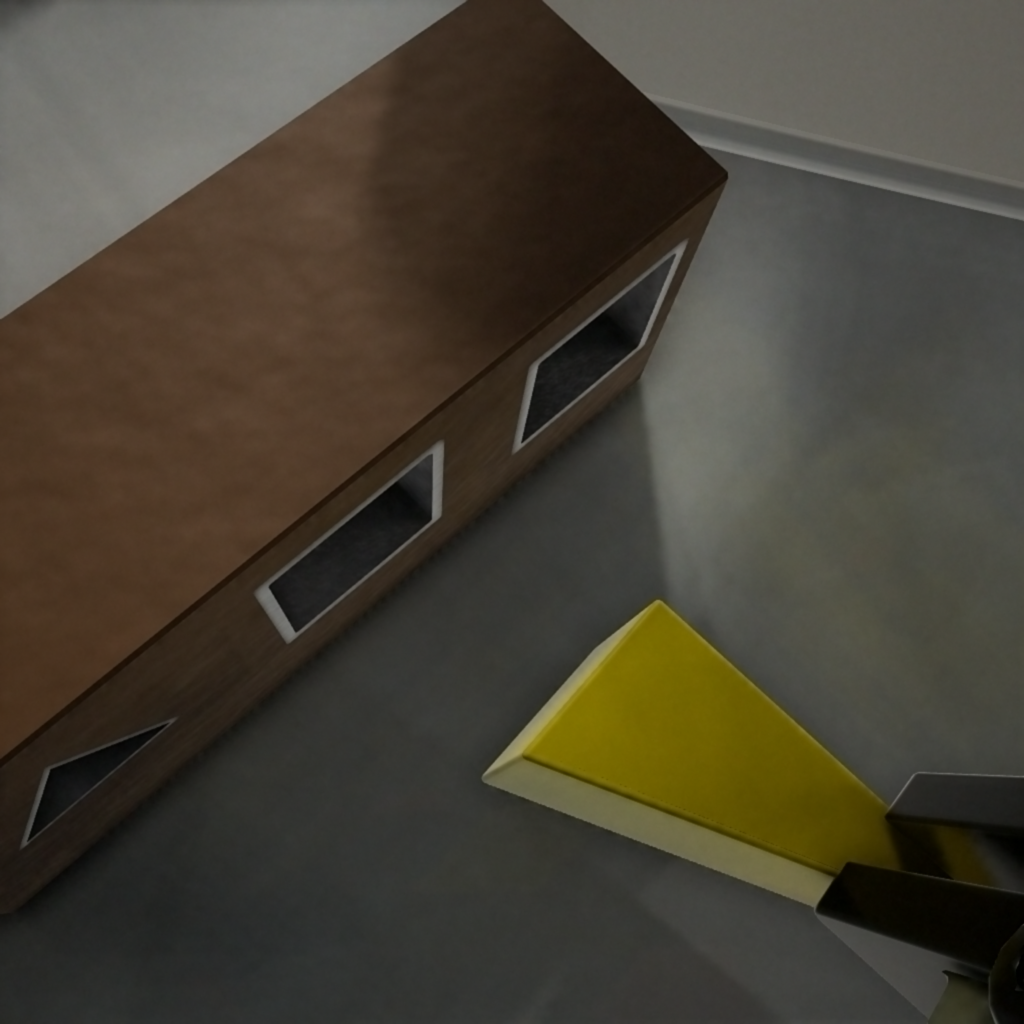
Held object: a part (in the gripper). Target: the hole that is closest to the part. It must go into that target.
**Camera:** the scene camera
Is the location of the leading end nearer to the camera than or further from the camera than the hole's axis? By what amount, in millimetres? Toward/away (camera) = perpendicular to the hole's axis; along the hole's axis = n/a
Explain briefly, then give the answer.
Leading end at (563, 693), hole at (359, 549)
Gap along the axis ≈ 33.4 mm
Pushed straight in, it lands at (390, 505)
Its miss has a component of 12.4 px nearer to the camera
Scale that way ≈ 1.86 px/mm
Offset = 12.4 / 1.86 = 6.7 mm
=> nearer, 6.7 mm
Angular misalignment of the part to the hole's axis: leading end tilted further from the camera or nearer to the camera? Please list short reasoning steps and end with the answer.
If it were straight, the part would be seen about 89° from end-on
It's seen about 94° from end-on
Its back end leans 94 - 89 = 5° further from the camera, so its leading end points nearer to the camera
=> nearer
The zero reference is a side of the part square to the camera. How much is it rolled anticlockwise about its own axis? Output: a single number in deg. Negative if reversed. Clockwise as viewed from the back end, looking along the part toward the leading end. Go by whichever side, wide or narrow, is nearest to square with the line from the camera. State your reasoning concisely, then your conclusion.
Across its leading end, its midline runs from (497, 767) to (625, 623)
Square to the camera, that would run from (495, 767) to (630, 619)
So it's rolled about 17° clockwise
=> -17
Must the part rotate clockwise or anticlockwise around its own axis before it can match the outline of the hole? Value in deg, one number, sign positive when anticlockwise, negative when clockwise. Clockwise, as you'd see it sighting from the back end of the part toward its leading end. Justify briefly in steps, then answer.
Across its leading end, its midline runs from (497, 767) to (625, 623)
Matched to the hole, that would run from (496, 768) to (627, 621)
So it's rolled about 6° clockwise
=> 6
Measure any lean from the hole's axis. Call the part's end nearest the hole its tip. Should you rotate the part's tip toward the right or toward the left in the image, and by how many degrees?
Toward the right, 4°
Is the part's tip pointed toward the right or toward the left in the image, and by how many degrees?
Toward the left, 4°
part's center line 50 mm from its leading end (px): (863, 974)
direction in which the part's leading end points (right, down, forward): [-0.73, -0.68, 0.09]
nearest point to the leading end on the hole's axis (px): (524, 731)
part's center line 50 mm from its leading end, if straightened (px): (852, 1007)
